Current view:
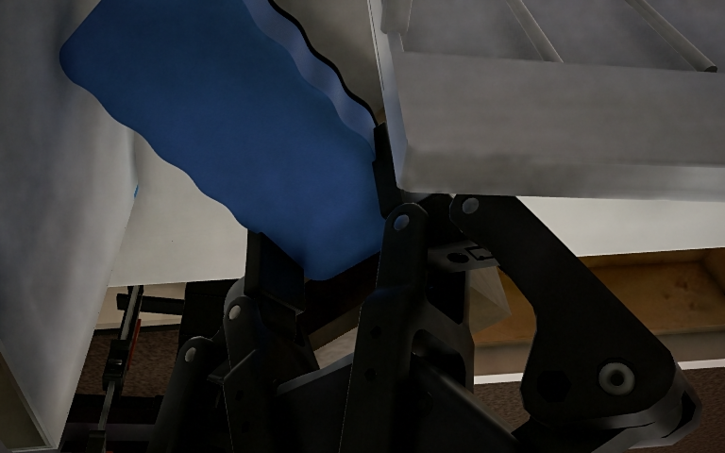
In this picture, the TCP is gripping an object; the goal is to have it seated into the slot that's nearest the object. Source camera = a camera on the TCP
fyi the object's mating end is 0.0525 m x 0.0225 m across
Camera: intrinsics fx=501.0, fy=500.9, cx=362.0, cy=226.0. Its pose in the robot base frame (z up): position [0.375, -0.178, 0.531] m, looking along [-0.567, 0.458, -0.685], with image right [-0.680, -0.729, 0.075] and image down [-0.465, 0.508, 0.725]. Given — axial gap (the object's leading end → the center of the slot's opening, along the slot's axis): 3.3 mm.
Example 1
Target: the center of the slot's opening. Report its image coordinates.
(346, 282)
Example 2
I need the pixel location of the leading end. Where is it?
(374, 235)
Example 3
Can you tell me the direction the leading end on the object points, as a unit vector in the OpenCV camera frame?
[0.62, 0.61, 0.48]
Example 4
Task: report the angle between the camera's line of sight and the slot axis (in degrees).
54
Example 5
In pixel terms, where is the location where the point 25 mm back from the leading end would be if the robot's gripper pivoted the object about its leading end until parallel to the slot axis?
(324, 201)
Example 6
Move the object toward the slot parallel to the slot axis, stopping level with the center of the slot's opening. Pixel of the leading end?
(380, 239)
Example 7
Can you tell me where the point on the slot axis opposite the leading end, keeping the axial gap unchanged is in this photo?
(340, 279)
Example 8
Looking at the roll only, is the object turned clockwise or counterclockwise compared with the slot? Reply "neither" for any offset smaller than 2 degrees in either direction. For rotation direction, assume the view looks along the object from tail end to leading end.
neither
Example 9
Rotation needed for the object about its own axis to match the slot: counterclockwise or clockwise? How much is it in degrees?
0 degrees
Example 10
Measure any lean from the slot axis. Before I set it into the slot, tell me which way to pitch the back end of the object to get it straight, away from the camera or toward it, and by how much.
Toward the camera by 5°
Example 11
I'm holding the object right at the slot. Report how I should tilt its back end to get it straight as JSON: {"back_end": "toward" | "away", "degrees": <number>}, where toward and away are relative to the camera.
{"back_end": "toward", "degrees": 5}
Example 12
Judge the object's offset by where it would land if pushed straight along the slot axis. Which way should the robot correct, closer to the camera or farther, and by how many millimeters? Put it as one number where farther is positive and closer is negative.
+3.6 mm
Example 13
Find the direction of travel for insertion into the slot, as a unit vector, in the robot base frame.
[-1.00, 0.00, 0.00]
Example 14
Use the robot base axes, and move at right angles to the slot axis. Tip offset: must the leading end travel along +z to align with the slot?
Yes
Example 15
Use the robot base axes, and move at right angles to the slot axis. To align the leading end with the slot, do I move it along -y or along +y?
+y
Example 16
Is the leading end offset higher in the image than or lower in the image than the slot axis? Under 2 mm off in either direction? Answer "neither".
Higher
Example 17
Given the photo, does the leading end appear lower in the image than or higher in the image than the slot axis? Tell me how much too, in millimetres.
20.0 mm higher
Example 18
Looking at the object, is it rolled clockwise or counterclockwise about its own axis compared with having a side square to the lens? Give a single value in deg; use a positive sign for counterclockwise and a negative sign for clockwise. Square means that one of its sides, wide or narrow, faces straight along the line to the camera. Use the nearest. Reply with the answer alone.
-28
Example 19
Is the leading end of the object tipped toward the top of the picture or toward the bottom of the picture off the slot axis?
Down
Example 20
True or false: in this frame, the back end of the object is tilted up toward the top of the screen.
True
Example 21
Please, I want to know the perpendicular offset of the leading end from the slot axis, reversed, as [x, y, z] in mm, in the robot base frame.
[0.0, 18.0, 9.4]
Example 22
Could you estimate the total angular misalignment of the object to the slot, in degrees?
10
